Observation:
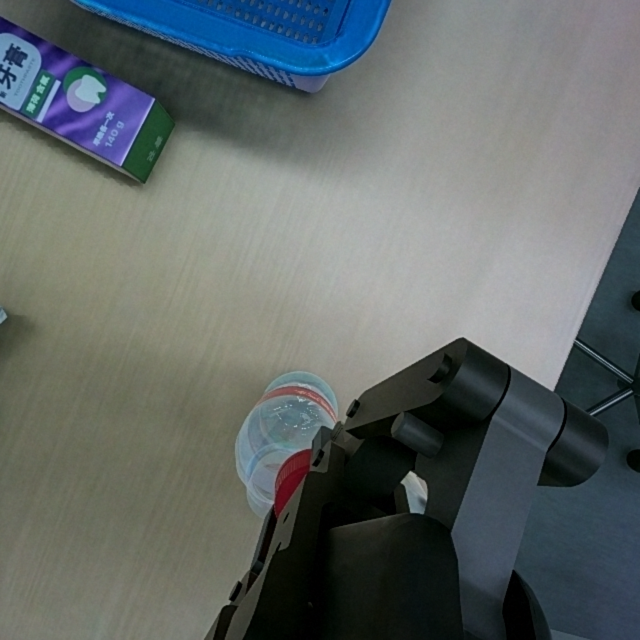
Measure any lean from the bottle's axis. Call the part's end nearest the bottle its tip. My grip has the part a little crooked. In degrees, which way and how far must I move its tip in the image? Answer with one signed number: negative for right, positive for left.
-4°
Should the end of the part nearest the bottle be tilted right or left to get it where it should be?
right
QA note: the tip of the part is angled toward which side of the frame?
Left
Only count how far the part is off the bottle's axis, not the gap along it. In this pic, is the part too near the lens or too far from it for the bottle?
Too near
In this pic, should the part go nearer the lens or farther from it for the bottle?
Farther
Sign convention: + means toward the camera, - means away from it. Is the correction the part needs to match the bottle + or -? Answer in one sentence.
The correction is -.
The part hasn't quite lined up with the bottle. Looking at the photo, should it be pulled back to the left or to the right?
It should be pulled back to the left.
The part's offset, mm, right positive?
14 mm
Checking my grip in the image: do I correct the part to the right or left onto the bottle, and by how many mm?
Left, 14 mm
